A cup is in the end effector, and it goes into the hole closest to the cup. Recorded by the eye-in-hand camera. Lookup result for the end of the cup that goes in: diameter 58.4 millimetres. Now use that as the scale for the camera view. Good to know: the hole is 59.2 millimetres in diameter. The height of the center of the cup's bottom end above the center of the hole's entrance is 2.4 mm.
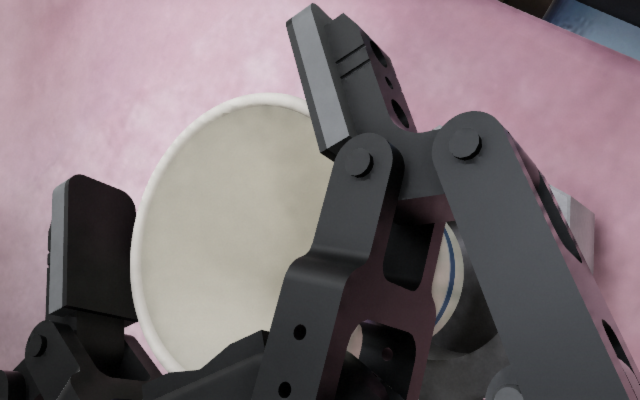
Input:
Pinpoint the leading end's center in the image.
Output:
(391, 272)
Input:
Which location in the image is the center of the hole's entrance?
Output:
(431, 269)
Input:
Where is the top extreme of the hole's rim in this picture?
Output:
(439, 183)
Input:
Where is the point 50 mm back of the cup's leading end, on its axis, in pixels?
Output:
(313, 257)
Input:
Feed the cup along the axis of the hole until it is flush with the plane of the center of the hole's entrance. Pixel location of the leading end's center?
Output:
(394, 272)
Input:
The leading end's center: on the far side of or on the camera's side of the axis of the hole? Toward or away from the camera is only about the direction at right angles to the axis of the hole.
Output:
Far side
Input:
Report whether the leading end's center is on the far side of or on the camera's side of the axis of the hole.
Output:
Far side
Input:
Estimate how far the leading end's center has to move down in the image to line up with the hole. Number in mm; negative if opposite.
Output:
-2.4
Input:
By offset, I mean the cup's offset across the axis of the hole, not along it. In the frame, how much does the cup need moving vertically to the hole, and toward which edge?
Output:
2.4 mm, toward the top edge
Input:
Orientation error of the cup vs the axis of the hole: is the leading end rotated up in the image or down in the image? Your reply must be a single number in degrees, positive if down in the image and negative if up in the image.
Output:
2
